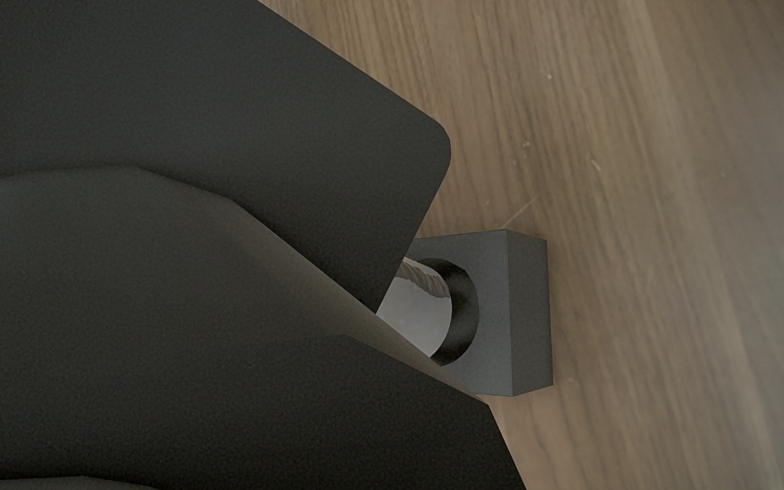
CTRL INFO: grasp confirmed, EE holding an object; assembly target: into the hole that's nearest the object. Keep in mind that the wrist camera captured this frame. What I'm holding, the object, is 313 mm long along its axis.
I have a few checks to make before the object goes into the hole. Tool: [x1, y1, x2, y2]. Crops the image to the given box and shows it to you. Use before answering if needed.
[350, 230, 560, 440]
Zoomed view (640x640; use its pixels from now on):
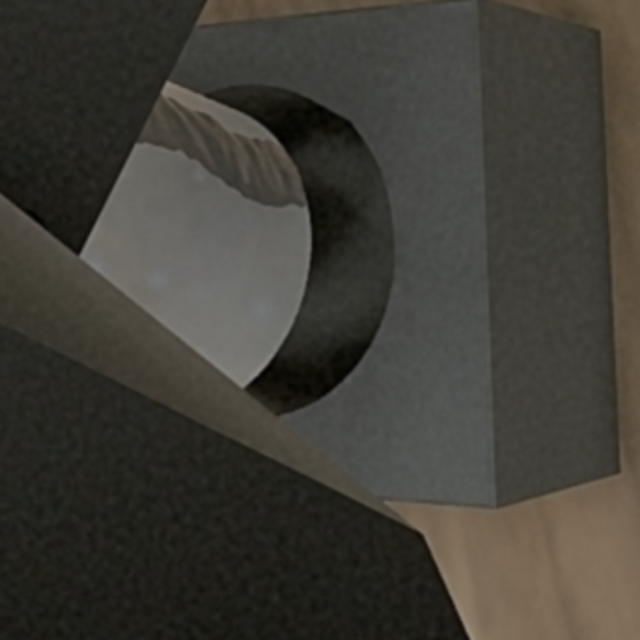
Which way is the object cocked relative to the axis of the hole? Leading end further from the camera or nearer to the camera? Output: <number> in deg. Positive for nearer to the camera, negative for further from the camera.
4
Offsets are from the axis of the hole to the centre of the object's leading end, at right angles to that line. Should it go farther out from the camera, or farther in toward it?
Farther in toward the camera, 8 mm.
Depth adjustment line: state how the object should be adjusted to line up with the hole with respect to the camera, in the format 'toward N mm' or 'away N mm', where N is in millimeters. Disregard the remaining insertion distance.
toward 8 mm
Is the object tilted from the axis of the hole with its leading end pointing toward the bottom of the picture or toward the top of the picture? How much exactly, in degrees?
Down, 10°
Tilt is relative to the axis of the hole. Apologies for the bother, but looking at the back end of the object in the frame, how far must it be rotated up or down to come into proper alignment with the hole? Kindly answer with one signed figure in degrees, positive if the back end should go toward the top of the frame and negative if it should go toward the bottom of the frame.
-10°
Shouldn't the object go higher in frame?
Yes
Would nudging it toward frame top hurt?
No
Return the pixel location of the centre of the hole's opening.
(244, 250)
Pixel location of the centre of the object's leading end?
(179, 260)
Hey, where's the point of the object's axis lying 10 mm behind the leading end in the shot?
(136, 247)
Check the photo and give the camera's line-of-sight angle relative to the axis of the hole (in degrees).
32°
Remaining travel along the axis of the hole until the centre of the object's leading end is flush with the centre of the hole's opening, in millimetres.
5 mm
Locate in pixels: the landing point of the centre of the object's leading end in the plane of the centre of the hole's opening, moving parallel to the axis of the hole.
(197, 260)
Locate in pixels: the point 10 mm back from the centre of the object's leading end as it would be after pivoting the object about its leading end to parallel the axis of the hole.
(139, 260)
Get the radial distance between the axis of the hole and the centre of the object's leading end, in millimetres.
8 mm
